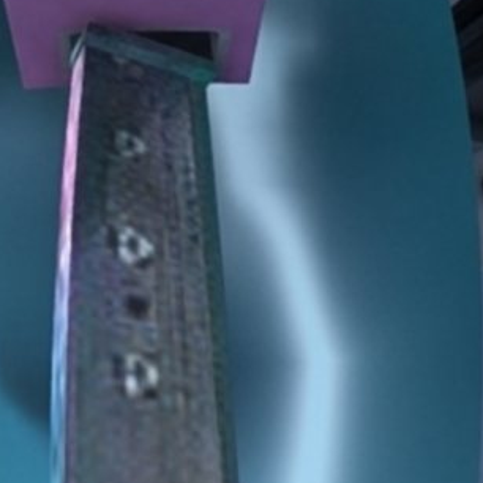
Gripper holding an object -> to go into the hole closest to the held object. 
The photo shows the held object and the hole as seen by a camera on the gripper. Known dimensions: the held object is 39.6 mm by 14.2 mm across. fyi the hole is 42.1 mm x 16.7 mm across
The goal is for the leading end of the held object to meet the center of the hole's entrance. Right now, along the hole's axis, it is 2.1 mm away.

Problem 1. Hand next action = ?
Roll the object 24° counterclockwise, as seen from its back end. Then push it straight in.

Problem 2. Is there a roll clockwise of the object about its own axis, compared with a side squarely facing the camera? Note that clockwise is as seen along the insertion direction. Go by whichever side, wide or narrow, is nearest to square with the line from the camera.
Yes

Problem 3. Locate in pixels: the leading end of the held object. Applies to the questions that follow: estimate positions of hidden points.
(144, 56)

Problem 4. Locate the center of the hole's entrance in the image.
(144, 52)

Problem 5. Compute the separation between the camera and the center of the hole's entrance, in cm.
18.3 cm

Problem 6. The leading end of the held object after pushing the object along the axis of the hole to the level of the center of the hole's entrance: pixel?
(144, 51)

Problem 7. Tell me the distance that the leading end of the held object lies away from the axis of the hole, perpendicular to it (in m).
0.000 m
